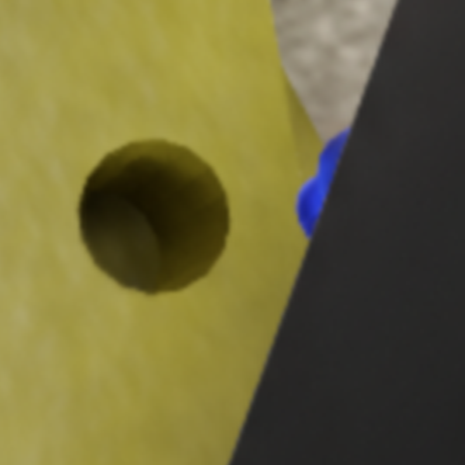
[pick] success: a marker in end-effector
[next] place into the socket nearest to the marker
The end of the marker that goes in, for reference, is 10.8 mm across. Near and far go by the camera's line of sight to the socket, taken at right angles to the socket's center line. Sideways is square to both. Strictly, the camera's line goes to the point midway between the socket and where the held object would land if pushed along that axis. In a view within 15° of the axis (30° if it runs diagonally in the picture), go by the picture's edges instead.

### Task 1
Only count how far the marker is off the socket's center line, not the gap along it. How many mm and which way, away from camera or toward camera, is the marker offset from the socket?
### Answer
4.8 mm away from the camera.

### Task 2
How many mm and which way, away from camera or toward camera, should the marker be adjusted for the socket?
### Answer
4.8 mm toward the camera.

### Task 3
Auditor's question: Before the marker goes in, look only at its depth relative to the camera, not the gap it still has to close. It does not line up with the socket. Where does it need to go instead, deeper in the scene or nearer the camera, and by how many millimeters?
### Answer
Nearer the camera, 4.8 mm

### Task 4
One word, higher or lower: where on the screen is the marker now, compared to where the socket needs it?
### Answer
lower

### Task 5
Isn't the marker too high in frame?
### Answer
No

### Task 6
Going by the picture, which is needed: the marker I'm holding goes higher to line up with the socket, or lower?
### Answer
higher

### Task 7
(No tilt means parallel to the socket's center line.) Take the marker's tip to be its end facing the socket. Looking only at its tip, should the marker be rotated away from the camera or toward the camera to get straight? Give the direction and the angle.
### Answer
Away from the camera, 17.6°

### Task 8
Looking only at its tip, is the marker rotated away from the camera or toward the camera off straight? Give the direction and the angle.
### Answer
Toward the camera, 17.6°

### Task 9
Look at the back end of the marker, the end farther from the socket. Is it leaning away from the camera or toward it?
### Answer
Away
